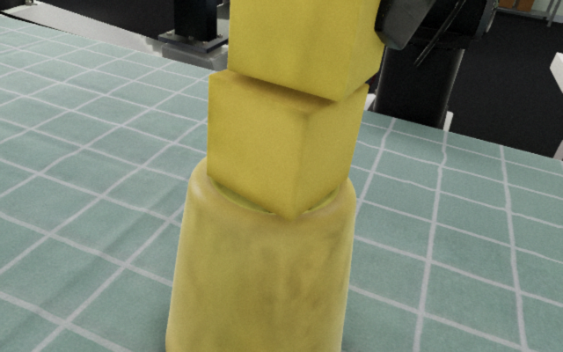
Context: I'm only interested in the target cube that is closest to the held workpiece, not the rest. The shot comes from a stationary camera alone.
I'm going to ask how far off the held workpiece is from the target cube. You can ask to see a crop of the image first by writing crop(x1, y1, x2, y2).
crop(130, 0, 430, 300)
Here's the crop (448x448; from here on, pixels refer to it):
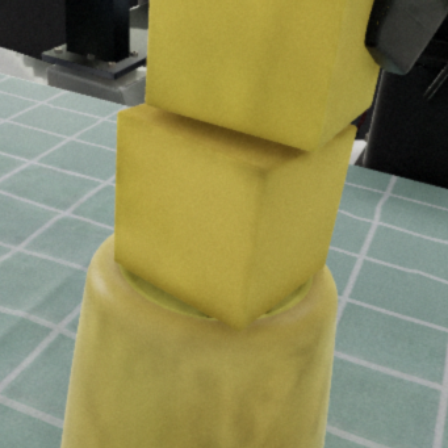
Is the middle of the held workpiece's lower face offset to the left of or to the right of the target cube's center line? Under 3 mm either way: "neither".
right
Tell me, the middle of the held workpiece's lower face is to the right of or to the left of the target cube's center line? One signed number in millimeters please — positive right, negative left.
4.1
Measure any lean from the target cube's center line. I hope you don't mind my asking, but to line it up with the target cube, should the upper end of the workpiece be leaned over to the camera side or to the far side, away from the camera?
Camera side
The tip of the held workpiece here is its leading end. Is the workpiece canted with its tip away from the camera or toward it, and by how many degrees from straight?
Tip toward the camera, 1.6°
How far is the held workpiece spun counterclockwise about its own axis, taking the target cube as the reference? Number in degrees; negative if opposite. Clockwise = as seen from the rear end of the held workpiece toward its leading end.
9.5
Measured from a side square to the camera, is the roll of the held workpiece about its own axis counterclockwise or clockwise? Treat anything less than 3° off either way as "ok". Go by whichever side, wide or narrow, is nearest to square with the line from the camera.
clockwise
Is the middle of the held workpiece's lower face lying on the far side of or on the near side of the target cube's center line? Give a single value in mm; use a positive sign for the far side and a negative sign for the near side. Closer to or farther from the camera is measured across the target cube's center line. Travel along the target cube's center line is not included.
3.7
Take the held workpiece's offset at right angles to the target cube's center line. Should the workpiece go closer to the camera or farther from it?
Closer
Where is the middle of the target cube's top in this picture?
[241, 118]
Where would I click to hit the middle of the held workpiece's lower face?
[263, 106]
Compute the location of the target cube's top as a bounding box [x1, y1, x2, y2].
[113, 77, 360, 173]
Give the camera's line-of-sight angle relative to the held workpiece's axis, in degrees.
72.6°
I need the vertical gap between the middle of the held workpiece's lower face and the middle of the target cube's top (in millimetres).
1.6 mm
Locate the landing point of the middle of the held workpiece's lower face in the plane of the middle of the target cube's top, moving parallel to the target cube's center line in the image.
[262, 114]
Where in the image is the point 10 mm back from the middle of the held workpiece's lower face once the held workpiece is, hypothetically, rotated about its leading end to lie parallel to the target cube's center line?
[271, 56]
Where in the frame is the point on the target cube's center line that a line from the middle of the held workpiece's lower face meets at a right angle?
[242, 110]
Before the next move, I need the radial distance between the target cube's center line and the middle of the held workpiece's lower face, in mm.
5.5 mm
